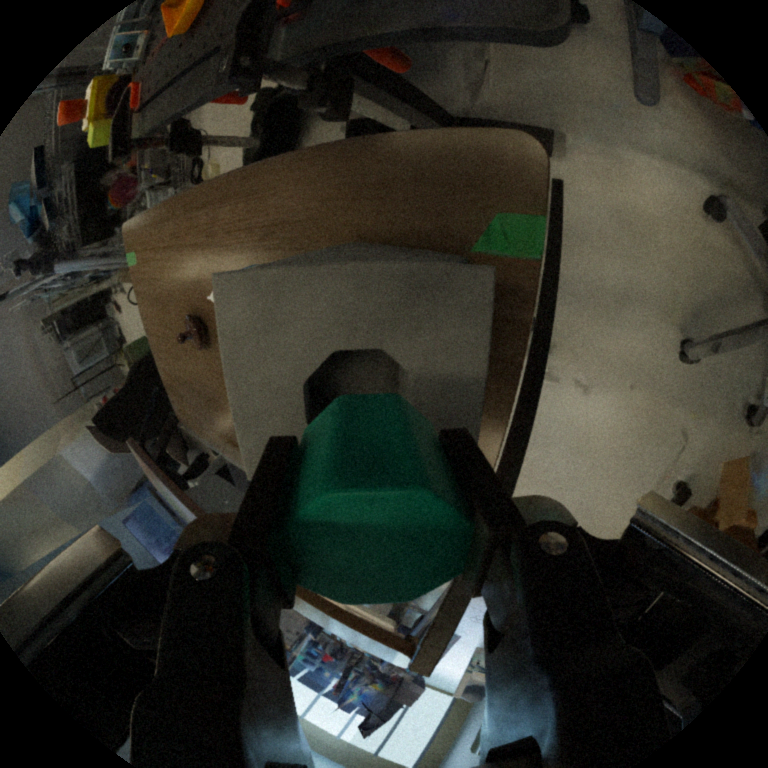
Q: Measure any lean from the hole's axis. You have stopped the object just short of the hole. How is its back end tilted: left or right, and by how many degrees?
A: Left, 5°
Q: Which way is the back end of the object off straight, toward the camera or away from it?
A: Toward the camera, by 2°.
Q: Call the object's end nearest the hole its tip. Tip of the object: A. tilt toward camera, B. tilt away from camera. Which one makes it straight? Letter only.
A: A
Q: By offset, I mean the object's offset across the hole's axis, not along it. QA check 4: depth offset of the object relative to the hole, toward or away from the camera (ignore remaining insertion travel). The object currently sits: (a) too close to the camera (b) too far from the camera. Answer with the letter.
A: b
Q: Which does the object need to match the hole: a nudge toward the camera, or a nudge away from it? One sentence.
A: It needs a nudge toward the camera.
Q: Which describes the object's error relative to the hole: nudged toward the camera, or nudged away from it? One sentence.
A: It's nudged away from the camera.
